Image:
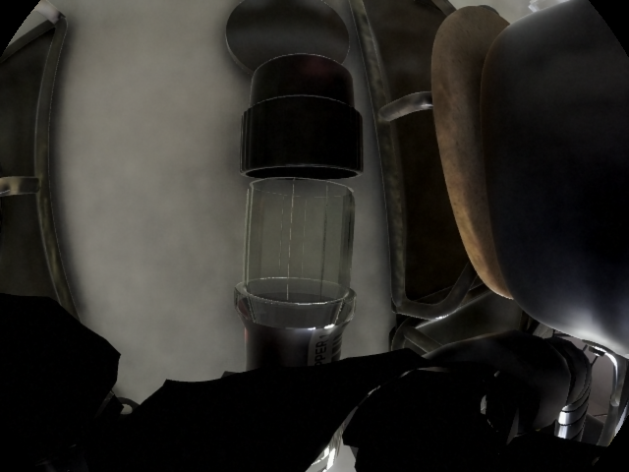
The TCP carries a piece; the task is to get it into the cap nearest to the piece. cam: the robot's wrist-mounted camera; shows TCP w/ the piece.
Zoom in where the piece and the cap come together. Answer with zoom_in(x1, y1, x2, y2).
zoom_in(150, 60, 450, 360)
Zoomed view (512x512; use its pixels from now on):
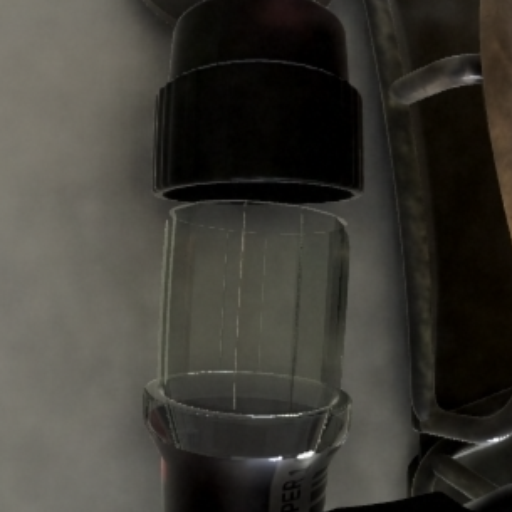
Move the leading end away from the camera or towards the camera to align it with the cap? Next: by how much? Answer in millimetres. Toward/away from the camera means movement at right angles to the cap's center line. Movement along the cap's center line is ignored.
Unclear from this view: probably between 4 mm towards and 9 mm away. I'd look again from closer, or from another side.
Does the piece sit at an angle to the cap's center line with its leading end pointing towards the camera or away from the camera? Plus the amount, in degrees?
7° away
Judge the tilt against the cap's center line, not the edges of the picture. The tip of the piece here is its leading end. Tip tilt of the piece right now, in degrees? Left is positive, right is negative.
-4°
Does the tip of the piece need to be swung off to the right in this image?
No.
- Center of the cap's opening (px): (257, 195)
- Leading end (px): (258, 219)
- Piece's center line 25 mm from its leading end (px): (250, 341)
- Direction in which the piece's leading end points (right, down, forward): [0.06, -1.00, -0.01]
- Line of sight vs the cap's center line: 83°
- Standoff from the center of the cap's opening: 5 mm
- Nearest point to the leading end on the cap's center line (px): (257, 219)
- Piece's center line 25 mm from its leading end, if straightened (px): (258, 339)
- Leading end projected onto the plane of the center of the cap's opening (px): (258, 195)
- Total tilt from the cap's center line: 7°
